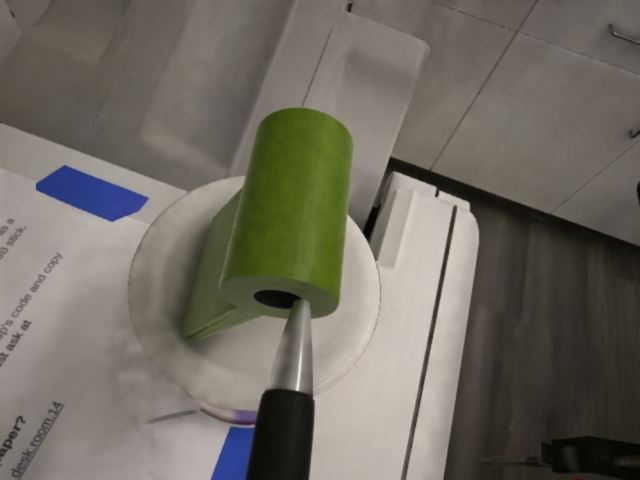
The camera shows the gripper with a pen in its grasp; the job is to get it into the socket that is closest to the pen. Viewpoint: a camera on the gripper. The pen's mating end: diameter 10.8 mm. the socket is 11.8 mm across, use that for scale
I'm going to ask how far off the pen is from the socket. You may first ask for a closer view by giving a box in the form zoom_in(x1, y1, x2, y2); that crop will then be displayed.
zoom_in(160, 170, 470, 480)
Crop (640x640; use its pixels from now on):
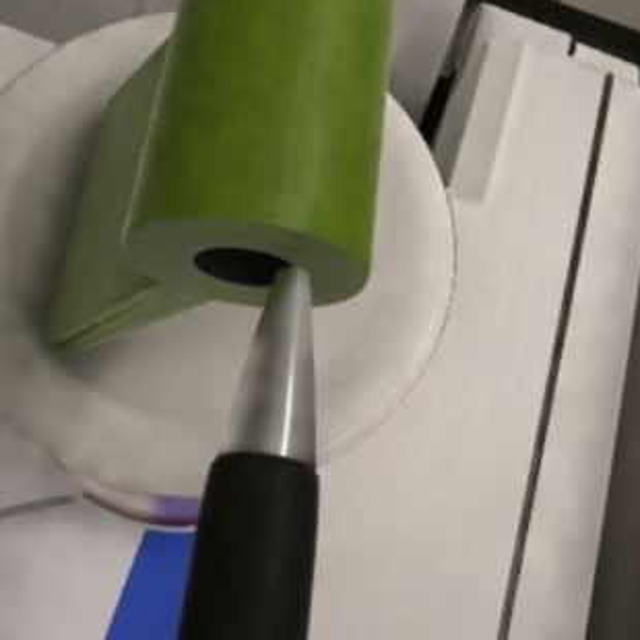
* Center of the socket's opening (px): [245, 268]
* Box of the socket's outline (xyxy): [193, 247, 297, 286]
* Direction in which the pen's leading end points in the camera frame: [0.10, -0.83, 0.54]
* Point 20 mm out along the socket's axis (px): [214, 454]
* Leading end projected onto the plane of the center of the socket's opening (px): [296, 248]
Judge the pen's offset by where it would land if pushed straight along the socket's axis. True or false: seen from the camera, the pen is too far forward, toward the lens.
True
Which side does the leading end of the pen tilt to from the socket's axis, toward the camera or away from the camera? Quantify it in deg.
Away, 4.2°
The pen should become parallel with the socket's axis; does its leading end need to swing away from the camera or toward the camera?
Toward
